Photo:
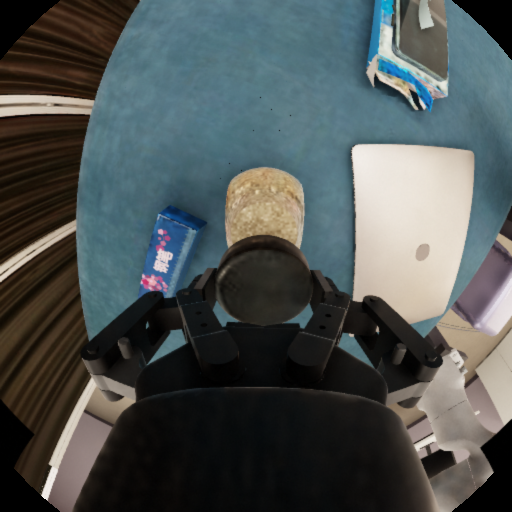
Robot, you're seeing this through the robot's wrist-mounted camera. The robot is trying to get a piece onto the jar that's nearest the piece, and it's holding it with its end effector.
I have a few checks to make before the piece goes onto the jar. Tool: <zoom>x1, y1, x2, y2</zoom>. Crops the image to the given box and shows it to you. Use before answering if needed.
<zoom>200, 150, 360, 310</zoom>
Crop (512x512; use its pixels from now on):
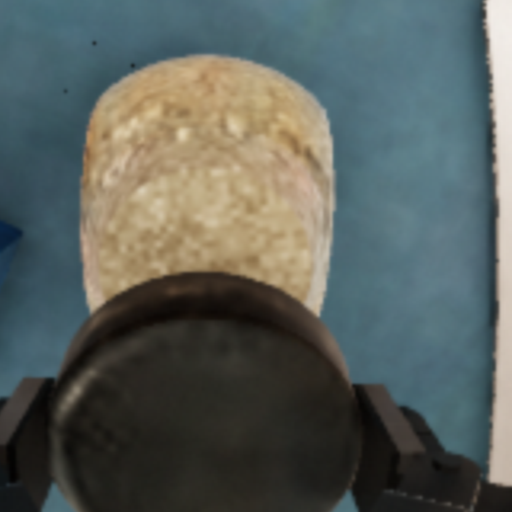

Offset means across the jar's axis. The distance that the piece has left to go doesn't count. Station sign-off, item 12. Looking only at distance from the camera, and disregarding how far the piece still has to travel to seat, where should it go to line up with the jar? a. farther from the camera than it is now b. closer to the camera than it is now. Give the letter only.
b

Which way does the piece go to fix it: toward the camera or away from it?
Toward the camera, 18.6 mm.

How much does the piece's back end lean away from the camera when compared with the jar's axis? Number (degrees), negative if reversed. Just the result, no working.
3
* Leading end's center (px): (203, 404)
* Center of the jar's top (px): (205, 272)
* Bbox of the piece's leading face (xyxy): [58, 270, 349, 510]
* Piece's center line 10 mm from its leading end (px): (203, 431)
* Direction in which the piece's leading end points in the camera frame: [0.04, -0.50, 0.86]
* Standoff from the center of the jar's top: 32.1 mm
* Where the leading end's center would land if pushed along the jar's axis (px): (205, 338)
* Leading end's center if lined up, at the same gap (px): (204, 329)
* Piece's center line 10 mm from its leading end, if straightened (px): (202, 429)
